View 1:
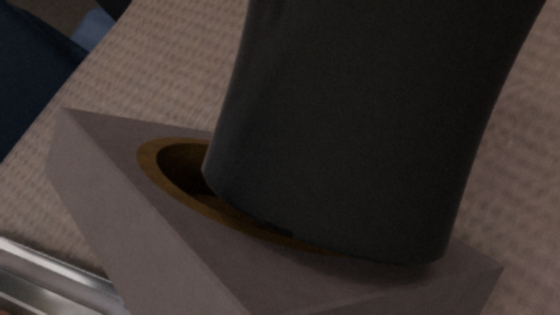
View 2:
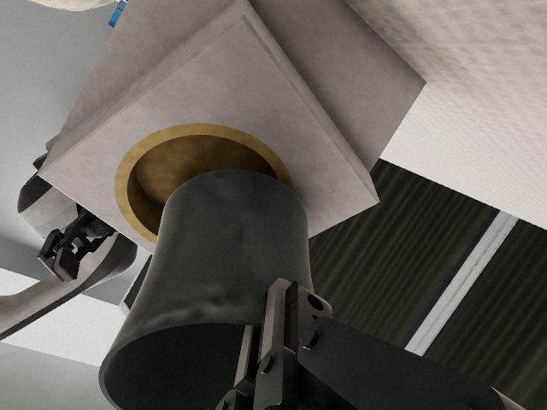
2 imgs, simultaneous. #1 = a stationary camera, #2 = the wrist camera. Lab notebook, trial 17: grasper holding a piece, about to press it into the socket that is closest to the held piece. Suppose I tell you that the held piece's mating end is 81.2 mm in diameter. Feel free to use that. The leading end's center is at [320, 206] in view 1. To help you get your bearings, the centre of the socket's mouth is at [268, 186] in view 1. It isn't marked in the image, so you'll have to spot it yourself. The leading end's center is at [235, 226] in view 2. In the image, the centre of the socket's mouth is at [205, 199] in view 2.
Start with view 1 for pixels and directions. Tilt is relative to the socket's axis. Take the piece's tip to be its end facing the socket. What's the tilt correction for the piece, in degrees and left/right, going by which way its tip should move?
3° left
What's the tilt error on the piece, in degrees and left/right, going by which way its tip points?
3° right
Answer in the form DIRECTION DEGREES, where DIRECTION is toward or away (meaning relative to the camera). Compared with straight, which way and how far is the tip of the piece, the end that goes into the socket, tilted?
toward 2
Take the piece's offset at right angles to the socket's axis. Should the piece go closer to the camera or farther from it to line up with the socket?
Farther
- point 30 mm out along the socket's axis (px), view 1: [296, 109]
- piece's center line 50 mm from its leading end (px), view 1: [370, 58]
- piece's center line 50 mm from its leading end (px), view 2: [231, 297]
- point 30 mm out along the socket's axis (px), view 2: [202, 239]
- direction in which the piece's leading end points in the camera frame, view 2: [-0.03, -0.64, 0.77]
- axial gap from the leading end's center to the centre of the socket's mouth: 4 mm
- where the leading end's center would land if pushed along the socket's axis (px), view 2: [235, 221]
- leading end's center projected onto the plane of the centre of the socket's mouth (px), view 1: [315, 216]
